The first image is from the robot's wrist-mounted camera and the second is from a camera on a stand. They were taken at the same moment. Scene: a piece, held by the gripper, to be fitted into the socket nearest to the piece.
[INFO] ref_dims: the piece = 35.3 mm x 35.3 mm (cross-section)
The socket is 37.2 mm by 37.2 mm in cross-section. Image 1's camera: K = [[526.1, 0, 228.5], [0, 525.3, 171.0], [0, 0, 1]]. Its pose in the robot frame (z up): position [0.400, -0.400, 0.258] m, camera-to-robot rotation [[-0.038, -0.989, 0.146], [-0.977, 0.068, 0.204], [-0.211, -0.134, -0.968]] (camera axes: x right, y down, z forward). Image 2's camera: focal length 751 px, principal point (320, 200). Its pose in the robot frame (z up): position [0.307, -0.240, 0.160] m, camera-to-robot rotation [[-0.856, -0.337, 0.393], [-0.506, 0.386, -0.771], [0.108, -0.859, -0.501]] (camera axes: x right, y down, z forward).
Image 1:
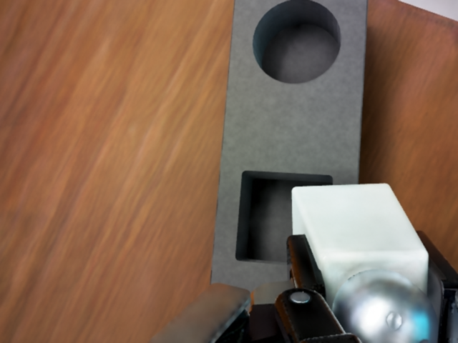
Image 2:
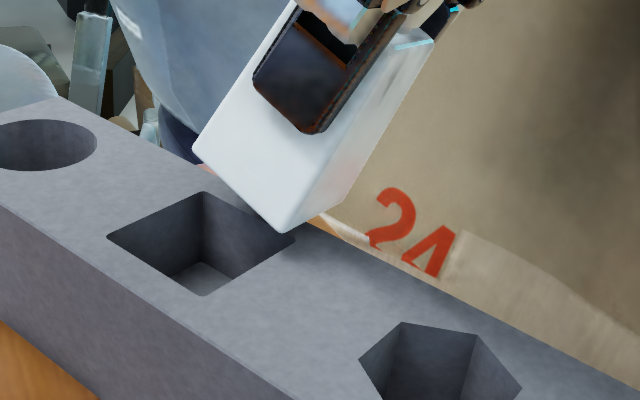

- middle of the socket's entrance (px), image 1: (283, 218)
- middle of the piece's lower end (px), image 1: (340, 229)
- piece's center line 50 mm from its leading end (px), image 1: (368, 292)
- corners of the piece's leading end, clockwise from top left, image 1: (291, 186), (389, 182), (387, 272), (293, 274)
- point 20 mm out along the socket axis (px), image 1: (277, 215)
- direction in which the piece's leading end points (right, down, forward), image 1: [0.05, -0.24, 0.97]
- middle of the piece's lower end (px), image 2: (269, 177)
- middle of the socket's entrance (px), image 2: (202, 238)
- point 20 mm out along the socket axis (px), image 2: (205, 174)
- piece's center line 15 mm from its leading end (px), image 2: (294, 137)
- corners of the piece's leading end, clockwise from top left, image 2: (187, 149), (260, 127), (343, 202), (280, 237)
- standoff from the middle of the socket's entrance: 12.0 mm
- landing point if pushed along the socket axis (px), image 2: (266, 213)
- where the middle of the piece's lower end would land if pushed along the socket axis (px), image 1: (340, 230)

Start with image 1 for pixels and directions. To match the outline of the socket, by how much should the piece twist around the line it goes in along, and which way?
Clockwise, 5°.

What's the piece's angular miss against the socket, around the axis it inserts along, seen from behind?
5 degrees counterclockwise

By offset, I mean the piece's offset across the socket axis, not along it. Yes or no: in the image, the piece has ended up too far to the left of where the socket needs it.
No

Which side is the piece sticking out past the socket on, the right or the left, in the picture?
right

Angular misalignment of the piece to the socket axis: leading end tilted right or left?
left

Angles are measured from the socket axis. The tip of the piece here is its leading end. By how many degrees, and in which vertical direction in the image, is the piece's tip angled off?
22° up

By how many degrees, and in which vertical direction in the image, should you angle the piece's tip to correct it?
22° down

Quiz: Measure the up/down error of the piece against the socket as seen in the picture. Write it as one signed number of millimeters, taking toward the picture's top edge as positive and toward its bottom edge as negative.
-5.1 mm

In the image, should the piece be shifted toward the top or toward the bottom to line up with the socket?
Toward the top
